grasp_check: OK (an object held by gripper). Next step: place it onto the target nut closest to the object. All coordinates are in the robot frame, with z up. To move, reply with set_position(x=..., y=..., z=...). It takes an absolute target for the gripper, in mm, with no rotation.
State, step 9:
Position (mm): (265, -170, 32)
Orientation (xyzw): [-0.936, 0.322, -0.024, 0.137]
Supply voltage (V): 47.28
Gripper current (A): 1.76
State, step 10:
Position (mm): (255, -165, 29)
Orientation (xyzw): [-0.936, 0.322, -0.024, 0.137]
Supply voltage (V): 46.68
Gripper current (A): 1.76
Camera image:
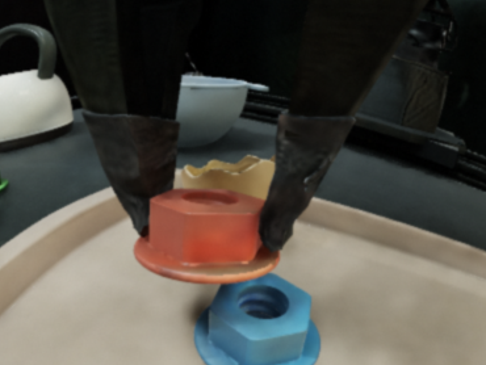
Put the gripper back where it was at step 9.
set_position(x=265, y=-170, z=32)
